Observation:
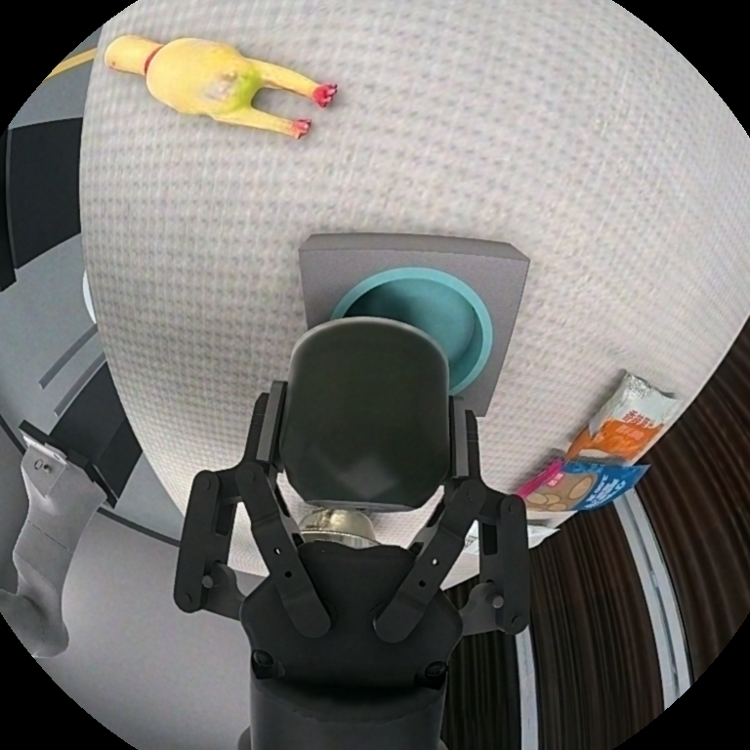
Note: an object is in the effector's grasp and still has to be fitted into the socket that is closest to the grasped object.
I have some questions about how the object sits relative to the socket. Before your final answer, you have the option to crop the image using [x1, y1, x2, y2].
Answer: [160, 180, 580, 600]
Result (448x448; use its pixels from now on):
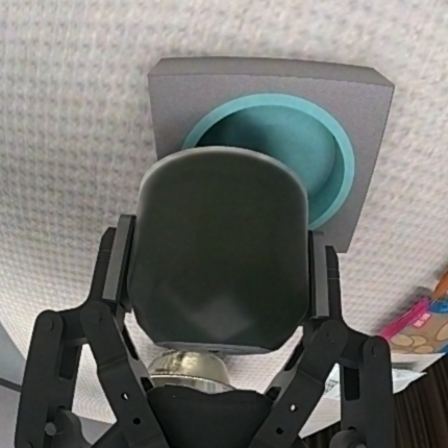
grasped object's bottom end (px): (222, 201)
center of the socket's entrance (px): (266, 179)
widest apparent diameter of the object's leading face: 167 px
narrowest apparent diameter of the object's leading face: 90 px
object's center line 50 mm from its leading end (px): (216, 310)
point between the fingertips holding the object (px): (221, 230)
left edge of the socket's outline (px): (187, 182)
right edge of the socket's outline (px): (343, 177)
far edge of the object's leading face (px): (229, 237)
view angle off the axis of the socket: 34.9°
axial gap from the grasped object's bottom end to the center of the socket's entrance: 14.7 mm
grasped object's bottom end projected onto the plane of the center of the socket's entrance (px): (223, 183)
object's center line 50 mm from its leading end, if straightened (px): (218, 291)

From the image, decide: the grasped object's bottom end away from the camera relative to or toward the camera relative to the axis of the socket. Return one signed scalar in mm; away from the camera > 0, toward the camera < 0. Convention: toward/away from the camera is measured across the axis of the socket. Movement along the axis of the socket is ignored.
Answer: 1.0

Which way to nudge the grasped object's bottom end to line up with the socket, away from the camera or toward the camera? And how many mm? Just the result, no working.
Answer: toward, 1.0 mm

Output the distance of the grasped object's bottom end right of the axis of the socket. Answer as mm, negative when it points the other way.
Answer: -21.1

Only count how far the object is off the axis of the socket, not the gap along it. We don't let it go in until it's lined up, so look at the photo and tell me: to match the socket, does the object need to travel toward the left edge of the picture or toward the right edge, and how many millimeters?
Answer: Toward the right edge, 21.1 mm

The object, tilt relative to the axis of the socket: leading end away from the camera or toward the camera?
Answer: toward

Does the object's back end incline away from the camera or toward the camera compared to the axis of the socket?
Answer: away
